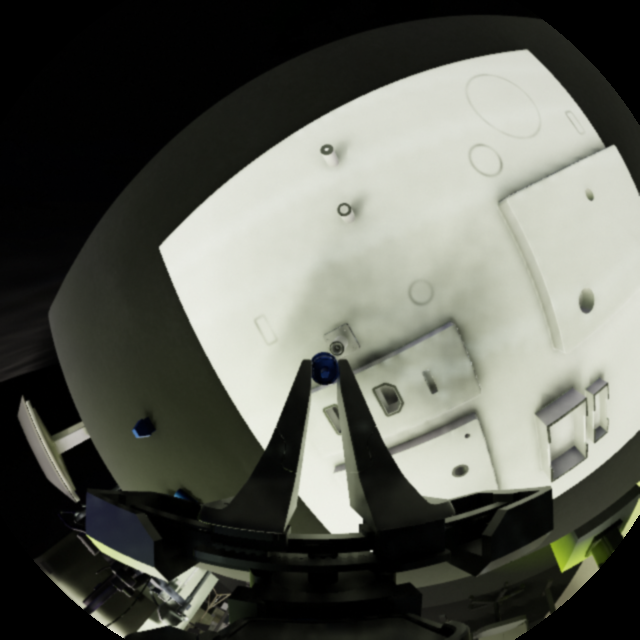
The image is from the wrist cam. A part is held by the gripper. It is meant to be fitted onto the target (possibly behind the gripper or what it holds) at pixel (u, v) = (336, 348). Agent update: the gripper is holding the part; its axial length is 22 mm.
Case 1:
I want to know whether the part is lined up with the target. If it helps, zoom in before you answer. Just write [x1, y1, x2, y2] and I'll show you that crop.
[270, 330, 370, 430]
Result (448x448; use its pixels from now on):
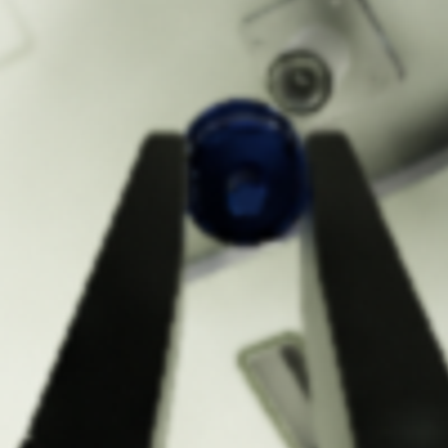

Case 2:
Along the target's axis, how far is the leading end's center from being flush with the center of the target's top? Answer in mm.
15.1 mm

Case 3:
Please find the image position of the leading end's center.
(240, 159)

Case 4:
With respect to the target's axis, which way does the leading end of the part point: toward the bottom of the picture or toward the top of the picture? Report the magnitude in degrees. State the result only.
down, 9°

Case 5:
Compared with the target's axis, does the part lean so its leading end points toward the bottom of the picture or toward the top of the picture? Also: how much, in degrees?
down, 9°

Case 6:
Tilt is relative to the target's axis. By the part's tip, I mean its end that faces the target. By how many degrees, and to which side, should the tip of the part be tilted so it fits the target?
15° to the right

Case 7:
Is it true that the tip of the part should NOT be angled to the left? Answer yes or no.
yes

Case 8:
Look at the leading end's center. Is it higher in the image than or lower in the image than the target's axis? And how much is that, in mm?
lower, 5.2 mm

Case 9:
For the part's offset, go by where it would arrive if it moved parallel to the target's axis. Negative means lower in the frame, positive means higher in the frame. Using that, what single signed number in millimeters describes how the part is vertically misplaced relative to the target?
-5.2 mm

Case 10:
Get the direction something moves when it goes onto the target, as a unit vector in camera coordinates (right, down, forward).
[0.24, -0.15, 0.96]

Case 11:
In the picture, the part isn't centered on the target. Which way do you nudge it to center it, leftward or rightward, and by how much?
Rightward, 3.9 mm

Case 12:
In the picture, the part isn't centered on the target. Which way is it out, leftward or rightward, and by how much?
Leftward, 3.9 mm

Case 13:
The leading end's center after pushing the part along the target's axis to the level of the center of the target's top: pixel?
(267, 121)

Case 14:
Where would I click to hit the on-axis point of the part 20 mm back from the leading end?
(247, 196)

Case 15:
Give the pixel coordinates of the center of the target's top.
(299, 83)
